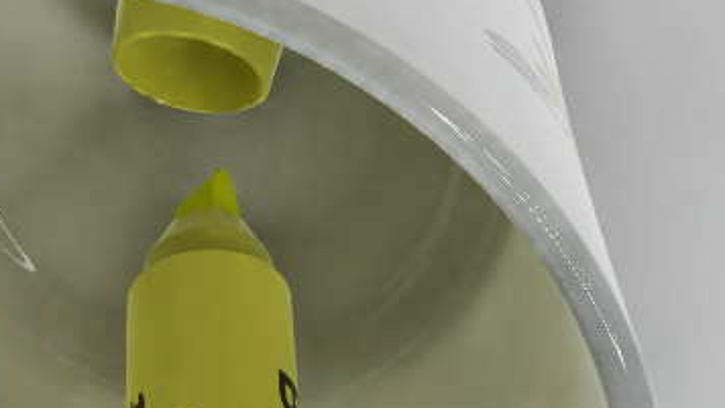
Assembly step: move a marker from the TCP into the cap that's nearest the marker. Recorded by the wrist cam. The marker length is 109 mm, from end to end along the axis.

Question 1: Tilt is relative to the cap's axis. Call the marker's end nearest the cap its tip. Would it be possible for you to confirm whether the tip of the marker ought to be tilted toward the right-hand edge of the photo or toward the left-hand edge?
It ought to be tilted toward the right-hand edge.
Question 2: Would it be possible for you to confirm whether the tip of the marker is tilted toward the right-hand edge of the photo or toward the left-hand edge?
It is tilted toward the left-hand edge.
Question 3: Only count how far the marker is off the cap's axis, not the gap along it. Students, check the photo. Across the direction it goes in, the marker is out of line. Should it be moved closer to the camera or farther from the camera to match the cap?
Closer
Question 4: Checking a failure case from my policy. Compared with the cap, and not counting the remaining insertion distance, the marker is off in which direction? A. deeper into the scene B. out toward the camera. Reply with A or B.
A
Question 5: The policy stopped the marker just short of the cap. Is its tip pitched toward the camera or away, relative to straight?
Its tip is pitched away from the camera.
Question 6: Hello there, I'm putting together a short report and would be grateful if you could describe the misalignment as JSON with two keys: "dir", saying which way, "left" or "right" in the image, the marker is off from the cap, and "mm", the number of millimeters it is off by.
{"dir": "right", "mm": 4.2}
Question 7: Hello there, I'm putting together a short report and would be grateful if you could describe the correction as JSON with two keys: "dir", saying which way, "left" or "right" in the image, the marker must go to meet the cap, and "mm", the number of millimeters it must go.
{"dir": "left", "mm": 4.2}
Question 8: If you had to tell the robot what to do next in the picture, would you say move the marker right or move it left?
I'd say move it left.
